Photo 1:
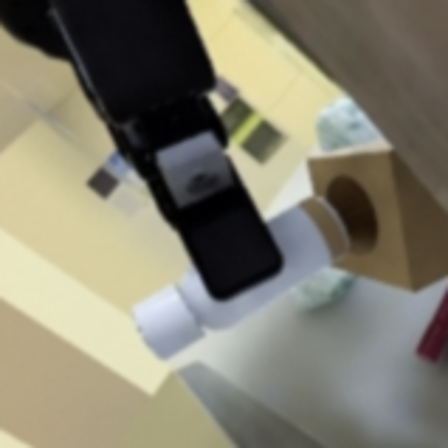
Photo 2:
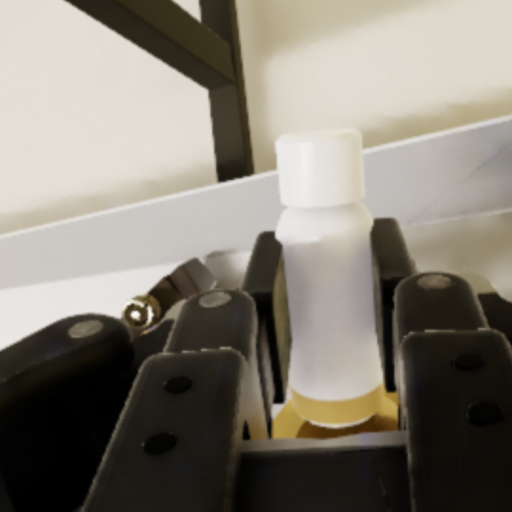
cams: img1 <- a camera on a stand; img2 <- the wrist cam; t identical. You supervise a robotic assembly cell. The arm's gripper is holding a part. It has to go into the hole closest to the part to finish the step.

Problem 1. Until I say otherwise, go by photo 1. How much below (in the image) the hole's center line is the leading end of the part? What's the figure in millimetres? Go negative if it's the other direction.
+0.1
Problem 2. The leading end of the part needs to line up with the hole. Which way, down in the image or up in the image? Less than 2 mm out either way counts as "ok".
ok
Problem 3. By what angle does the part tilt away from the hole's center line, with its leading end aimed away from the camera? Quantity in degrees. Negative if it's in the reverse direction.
-12
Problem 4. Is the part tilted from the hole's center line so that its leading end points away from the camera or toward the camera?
Toward
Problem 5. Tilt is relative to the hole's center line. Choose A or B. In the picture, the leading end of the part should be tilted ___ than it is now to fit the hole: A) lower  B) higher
A
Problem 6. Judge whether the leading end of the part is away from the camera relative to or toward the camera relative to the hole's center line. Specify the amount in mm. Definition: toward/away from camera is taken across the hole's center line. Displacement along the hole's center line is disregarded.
Away, 0.2 mm
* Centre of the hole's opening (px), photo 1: (349, 216)
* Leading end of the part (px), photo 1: (331, 223)
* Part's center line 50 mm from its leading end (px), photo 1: (188, 310)
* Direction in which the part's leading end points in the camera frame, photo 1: [0.84, -0.50, 0.23]
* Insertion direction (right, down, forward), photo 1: [0.85, -0.30, 0.43]
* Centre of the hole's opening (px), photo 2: (347, 429)
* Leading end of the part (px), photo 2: (338, 406)
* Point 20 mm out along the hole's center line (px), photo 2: (319, 363)
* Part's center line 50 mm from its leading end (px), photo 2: (322, 196)
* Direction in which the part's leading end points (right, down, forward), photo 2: [0.08, 0.95, 0.31]
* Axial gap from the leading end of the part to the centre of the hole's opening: 7.0 mm
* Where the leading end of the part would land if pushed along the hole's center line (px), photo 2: (347, 429)
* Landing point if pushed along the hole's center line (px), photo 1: (349, 217)
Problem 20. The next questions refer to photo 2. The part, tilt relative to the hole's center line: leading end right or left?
Left
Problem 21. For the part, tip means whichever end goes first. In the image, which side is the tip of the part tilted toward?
Left
